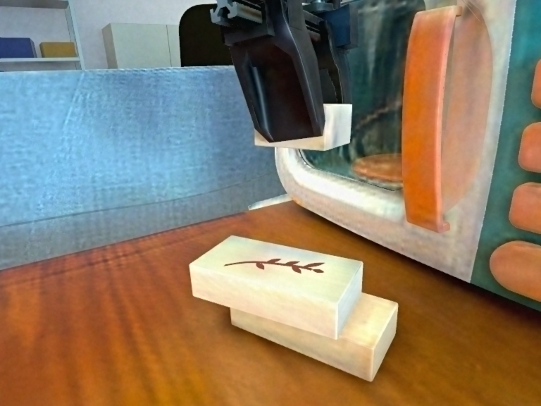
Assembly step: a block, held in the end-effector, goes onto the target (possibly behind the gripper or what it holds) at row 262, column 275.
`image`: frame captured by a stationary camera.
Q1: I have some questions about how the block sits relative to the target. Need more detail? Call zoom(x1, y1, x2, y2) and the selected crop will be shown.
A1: zoom(100, 40, 430, 370)
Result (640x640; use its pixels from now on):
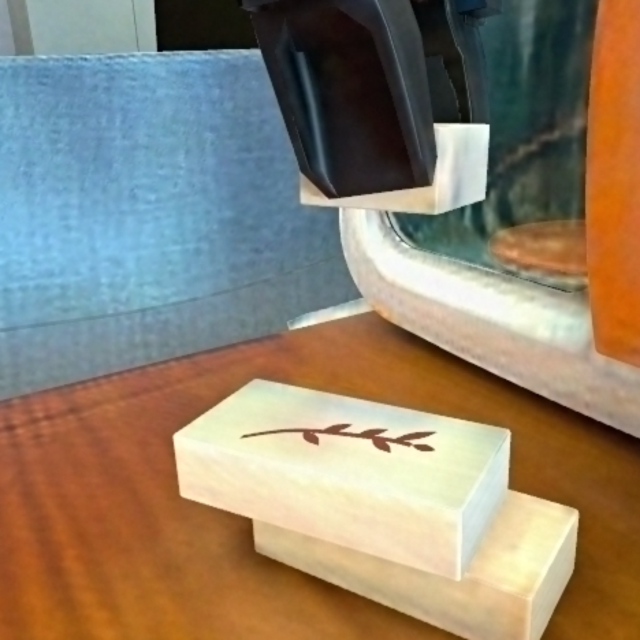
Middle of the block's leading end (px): (395, 201)
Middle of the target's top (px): (339, 431)
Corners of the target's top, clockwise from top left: (169, 434), (255, 376), (512, 428), (463, 511)
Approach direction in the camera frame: [0.04, 0.94, 0.33]
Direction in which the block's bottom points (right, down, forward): [0.00, 0.96, 0.28]
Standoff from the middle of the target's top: 41 mm
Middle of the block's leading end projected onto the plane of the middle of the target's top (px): (396, 380)
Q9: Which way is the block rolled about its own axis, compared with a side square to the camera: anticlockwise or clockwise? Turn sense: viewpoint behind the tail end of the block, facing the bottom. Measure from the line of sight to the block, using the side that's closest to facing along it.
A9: Clockwise
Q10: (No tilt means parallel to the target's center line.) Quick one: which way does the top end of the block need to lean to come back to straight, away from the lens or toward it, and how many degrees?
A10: Toward the lens, 4°
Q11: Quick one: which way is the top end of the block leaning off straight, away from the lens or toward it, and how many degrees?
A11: Away from the lens, 4°
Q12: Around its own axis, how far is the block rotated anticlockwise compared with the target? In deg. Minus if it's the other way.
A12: -2
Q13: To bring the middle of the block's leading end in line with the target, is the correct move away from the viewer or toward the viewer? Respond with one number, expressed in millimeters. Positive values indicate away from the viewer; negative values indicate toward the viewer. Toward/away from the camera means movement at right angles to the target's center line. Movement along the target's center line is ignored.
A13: -24
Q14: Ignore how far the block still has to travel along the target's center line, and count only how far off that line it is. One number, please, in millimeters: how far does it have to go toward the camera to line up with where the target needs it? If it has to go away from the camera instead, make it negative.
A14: +24 mm
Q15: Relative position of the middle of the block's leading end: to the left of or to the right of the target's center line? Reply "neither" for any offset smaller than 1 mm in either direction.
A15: Right
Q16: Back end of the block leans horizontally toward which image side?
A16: Right
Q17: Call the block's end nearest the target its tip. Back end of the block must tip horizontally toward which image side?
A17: Left
